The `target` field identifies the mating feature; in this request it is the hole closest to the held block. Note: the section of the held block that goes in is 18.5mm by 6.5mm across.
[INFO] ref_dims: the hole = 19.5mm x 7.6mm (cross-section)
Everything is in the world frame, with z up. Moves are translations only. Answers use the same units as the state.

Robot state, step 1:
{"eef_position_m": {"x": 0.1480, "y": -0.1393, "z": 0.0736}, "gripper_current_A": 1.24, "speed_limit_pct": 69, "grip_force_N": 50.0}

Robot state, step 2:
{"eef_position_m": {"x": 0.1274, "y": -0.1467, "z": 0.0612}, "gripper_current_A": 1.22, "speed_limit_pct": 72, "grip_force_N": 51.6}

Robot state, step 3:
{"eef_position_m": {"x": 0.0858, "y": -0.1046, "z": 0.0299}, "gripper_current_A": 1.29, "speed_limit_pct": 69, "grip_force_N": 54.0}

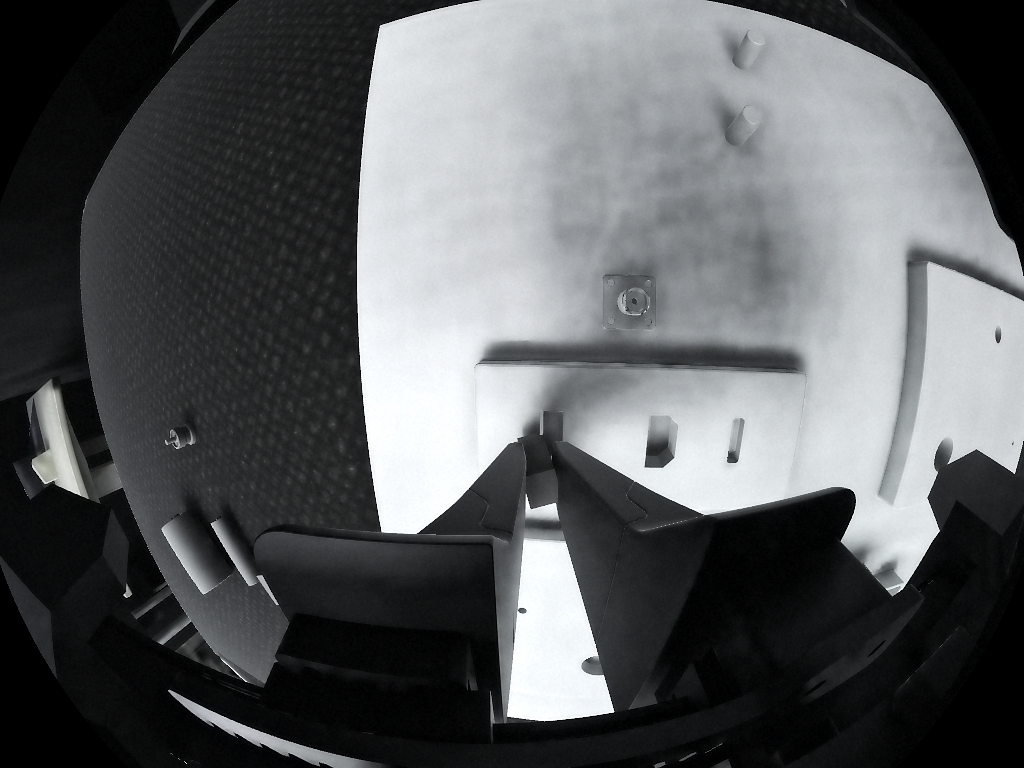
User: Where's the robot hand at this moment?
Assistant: {"x": 0.0858, "y": -0.1046, "z": 0.0299}
